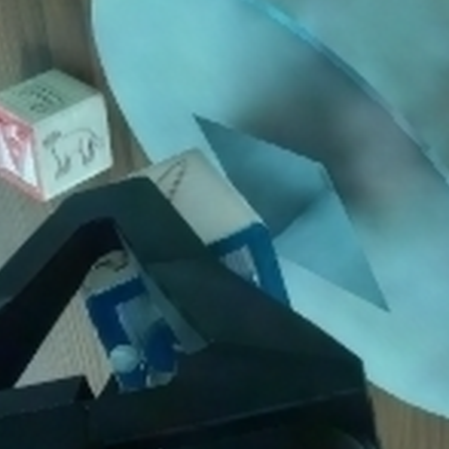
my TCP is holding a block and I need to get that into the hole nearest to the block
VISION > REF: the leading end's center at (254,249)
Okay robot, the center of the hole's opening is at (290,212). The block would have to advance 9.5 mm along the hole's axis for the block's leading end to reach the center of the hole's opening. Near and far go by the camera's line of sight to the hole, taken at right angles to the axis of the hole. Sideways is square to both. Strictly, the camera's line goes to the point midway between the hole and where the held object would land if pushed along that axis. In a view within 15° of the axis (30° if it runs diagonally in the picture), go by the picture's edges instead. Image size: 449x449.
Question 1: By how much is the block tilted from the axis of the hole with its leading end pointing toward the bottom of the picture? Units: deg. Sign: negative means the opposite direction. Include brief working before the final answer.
Leading end at (254,249)
20 mm back along its center line: (146,297)
If it were straight, that would be at (168,328)
The difference has a component of 37.6 px toward the top of the picture
At about 5.98 px/mm, that's 37.6 / 5.98 = 6.3 mm
Its tail end leans asin(6.3 / 20) = 18° that way, so its leading end points toward the bottom of the picture
Answer: 18

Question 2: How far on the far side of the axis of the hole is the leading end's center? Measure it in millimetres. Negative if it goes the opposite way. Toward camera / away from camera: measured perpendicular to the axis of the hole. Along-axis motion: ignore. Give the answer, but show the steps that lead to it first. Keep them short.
Leading end at (254,249), hole at (290,212)
Gap along the axis ≈ 9.5 mm
Pushed straight in, it lands at (292,212)
Its miss has a component of 0.7 px to the near side
Scale that way ≈ 1.97 px/mm
Offset = 0.7 / 1.97 = 0.4 mm
Answer: -0.4

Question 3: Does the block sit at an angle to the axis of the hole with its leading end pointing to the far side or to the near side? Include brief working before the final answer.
If it were straight, the block would be seen about 73° from end-on
It's seen about 80° from end-on
Its tail end leans 80 - 73 = 7° to the far side, so its leading end points to the near side
Answer: near side

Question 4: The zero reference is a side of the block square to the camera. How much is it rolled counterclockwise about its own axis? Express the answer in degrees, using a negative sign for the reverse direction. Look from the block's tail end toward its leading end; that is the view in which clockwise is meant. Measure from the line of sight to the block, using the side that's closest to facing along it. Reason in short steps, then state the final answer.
Across its leading end, its midline runs from (231,178) to (274,313)
Square to the camera, that would run from (218,170) to (289,327)
So it's rolled about 35° clockwise
Answer: -35

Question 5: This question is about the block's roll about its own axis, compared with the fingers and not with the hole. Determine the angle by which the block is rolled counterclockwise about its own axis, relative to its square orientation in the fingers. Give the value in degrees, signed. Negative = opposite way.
2

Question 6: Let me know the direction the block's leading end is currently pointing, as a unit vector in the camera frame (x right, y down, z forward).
[0.92, -0.39, 0.07]

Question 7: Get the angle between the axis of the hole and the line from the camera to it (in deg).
70°

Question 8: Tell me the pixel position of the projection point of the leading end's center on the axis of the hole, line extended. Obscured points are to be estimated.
(252,248)

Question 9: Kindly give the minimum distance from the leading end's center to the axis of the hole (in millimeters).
0.5 mm
